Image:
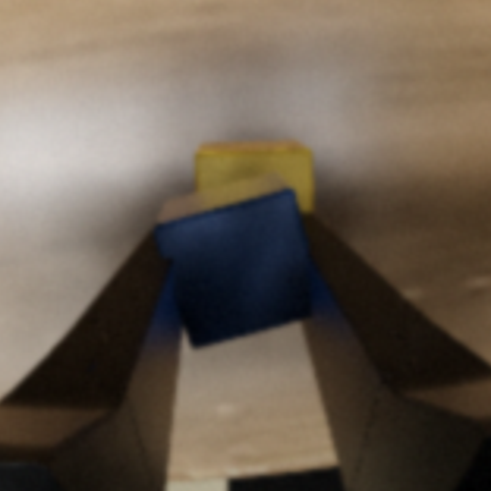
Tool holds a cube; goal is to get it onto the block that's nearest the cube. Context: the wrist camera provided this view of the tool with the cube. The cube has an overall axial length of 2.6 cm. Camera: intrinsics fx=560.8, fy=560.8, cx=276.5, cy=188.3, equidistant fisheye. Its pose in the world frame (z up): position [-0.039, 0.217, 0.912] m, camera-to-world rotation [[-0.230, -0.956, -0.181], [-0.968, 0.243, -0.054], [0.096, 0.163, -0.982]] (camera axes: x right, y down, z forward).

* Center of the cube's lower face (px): (236, 238)
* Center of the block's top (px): (255, 209)
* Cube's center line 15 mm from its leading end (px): (238, 256)
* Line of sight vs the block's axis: 12°

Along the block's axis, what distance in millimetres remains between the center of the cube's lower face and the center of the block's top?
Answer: Can't tell exactly when looking along the axis: roughly 0 to 11 mm. A look from the side would help.
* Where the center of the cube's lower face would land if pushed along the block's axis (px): (235, 230)
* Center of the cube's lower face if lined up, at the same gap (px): (257, 216)

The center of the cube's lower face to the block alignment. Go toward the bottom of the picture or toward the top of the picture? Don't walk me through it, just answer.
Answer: Up

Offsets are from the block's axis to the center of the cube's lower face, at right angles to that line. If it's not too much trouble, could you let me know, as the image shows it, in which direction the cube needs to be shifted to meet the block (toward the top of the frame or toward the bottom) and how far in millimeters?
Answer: Toward the top of the frame, 4.8 mm

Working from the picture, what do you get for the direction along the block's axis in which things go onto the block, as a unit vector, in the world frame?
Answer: [0.00, 0.00, -1.00]

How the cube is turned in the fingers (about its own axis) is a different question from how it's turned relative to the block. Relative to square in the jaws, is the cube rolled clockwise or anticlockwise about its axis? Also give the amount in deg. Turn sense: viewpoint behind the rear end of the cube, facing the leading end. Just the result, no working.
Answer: 13° anticlockwise

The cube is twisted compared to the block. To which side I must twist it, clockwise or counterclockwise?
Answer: Clockwise

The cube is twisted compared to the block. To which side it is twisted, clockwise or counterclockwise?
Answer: Counterclockwise

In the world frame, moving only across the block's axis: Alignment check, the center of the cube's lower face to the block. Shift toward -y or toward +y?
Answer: -y

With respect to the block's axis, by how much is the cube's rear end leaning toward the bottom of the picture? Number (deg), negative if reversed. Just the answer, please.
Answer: -1

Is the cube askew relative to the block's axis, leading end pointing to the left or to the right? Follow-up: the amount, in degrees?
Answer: 0°

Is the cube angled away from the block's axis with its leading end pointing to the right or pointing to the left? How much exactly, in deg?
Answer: 0°

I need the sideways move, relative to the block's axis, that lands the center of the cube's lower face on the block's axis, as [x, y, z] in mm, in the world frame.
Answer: [3.6, -5.8, 0.0]

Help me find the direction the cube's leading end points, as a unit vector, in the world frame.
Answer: [-0.01, 0.01, -1.00]

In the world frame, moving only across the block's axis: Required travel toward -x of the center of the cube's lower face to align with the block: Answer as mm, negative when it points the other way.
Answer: -3.6
